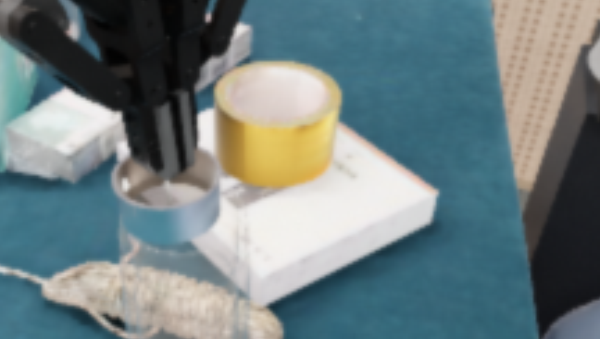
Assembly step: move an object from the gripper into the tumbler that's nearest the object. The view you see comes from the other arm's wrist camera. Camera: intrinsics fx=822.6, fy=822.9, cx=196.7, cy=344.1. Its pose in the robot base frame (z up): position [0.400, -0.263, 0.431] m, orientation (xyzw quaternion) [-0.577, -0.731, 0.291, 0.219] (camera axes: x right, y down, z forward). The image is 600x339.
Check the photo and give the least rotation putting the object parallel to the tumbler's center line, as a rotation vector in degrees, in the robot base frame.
[-3, -1, 0]
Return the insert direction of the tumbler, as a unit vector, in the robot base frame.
[0.00, 0.00, -1.00]
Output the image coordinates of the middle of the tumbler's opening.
[183, 213]
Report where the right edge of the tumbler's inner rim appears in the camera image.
[240, 211]
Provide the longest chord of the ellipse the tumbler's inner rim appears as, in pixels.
113 px
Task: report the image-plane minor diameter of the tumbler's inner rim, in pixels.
71 px
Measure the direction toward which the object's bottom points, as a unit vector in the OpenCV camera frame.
[0.07, 0.68, 0.73]
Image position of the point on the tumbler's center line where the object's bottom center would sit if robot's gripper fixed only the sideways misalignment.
[183, 208]
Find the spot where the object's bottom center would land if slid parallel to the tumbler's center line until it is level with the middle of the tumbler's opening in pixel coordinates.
[171, 216]
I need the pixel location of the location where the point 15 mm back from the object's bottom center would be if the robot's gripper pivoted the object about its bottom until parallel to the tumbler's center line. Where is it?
[169, 185]
